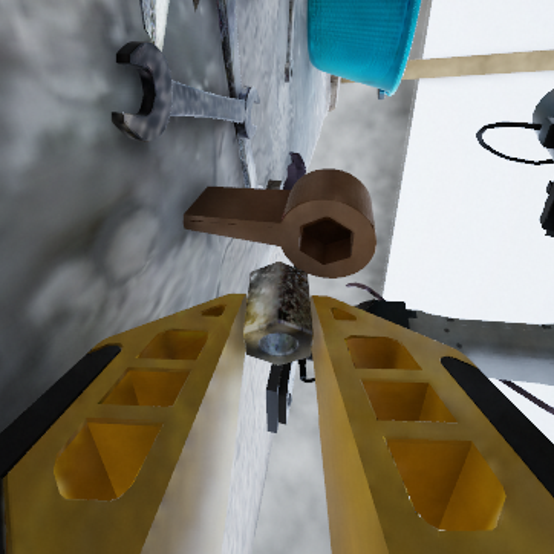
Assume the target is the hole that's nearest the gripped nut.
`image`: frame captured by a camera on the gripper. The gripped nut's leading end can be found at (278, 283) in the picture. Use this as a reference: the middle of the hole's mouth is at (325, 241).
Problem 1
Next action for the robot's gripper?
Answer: Tilt the gripped nut's tail end 11.2 degrees left and 4.9 degrees to the near side, pivoting on its leading end. Move the gripped nut 12.3 mm right and 4.9 mm to the near side. Then guide it straight in.
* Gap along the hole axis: 18.7 mm
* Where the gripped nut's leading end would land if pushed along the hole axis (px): (288, 245)
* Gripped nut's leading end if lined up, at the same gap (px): (321, 281)
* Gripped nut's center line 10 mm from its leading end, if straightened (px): (271, 310)
